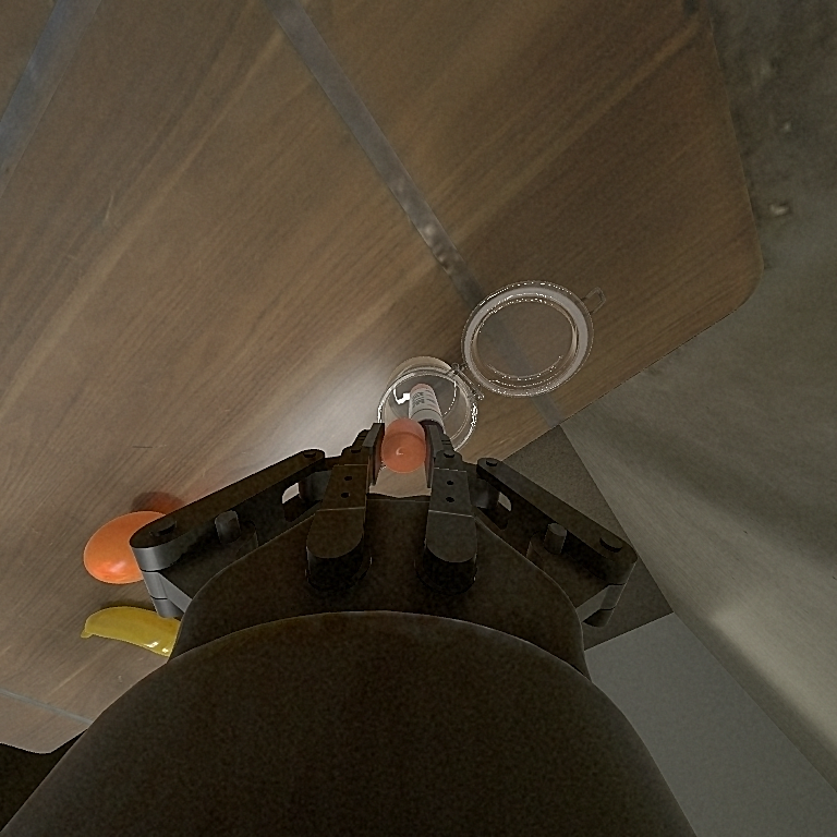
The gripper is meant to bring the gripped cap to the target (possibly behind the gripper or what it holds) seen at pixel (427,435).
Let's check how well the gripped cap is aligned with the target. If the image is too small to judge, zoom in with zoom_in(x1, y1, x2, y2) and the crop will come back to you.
zoom_in(330, 350, 480, 500)
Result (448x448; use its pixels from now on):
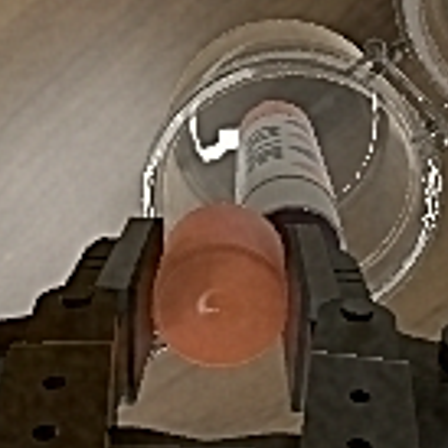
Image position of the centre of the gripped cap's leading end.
(223, 259)
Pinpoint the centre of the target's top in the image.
(292, 254)
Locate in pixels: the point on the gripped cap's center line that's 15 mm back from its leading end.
(221, 287)
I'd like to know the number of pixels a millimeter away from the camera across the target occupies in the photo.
3.9
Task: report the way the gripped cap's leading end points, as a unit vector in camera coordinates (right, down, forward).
[-0.02, -0.32, 0.95]
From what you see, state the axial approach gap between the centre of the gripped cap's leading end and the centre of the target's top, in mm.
5.3 mm
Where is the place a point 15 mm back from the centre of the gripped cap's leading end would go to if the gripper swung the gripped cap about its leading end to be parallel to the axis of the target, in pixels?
(222, 291)
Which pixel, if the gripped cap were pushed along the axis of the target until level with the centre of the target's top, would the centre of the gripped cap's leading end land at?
(224, 249)
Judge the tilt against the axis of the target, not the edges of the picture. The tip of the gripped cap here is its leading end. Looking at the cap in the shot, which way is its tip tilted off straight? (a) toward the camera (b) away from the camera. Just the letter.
b
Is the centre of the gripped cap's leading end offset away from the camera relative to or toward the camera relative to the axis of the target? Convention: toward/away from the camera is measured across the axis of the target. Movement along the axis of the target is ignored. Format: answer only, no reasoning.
Toward
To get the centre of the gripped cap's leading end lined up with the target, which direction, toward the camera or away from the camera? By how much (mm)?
Away, 2.0 mm
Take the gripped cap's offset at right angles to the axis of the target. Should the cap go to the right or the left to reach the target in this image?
The right
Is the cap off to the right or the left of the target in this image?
The left
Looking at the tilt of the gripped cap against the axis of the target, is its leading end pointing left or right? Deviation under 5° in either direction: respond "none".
none
